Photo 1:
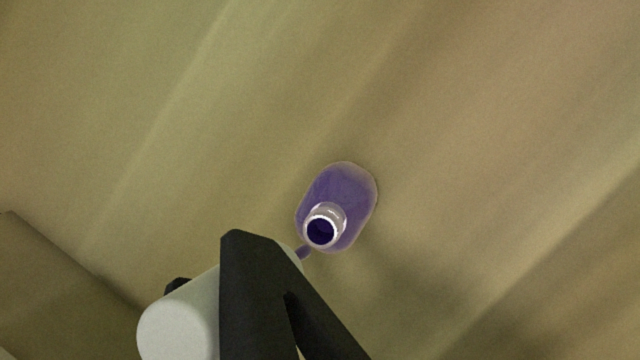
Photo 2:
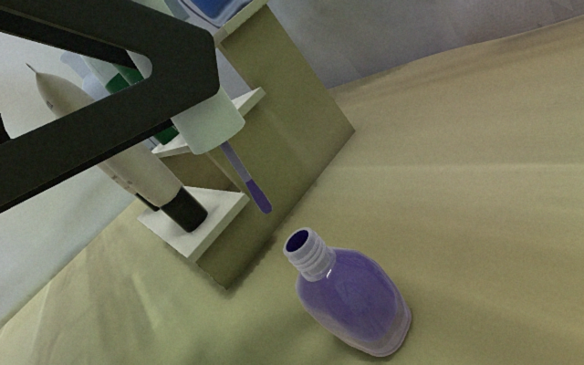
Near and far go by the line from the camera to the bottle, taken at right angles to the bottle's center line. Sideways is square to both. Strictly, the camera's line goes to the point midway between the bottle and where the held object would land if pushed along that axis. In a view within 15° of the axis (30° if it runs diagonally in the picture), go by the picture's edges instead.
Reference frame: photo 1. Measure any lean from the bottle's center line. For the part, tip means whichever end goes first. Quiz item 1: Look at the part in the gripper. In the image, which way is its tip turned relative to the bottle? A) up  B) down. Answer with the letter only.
B
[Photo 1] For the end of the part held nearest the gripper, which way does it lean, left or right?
left
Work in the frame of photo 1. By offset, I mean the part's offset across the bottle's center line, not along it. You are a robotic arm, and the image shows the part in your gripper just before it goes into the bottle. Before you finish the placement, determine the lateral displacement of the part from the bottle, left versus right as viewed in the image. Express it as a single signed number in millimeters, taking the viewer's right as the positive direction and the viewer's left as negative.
-1.3 mm
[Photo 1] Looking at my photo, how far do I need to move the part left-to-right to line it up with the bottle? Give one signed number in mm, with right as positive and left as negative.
+1.3 mm
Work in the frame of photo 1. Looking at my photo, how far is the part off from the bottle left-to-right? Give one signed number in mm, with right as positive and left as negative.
-1.3 mm
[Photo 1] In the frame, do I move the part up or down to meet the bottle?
up
